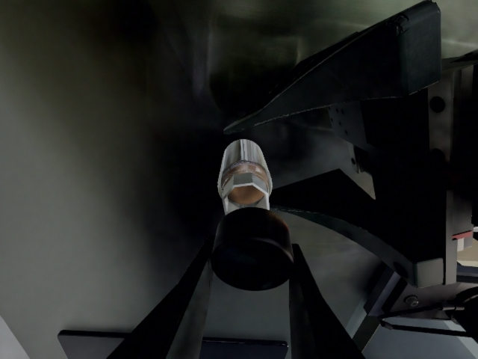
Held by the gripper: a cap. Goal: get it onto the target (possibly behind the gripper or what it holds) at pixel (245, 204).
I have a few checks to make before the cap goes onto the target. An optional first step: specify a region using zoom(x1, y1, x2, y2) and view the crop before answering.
zoom(180, 150, 320, 290)
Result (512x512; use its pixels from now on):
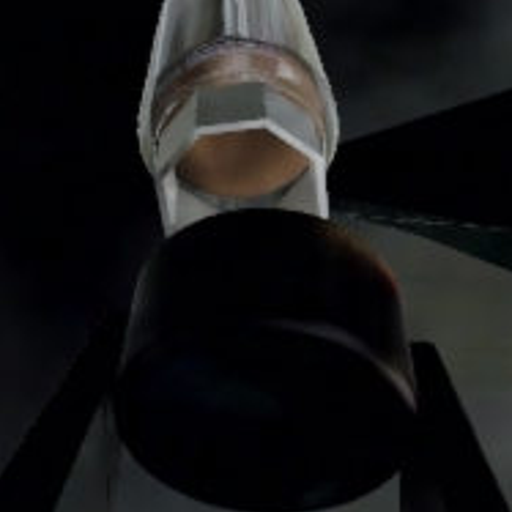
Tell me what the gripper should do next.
Tilt the cap's back end 5 deg right and 6 deg to the near side, pivoting on its leading end. Shift the cap 2.4 mm left and 1.2 mm to the near side. Then guide it straight on.
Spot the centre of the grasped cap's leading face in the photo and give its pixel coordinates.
(266, 309)
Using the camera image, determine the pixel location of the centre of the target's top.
(241, 196)
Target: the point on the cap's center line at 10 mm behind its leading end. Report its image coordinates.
(265, 368)
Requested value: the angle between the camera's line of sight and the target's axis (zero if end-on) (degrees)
32
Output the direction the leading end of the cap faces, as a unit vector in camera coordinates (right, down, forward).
[0.07, -0.52, 0.85]
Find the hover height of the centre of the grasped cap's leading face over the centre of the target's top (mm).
27.9
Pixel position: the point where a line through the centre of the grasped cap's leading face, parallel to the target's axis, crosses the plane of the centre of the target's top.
(255, 201)
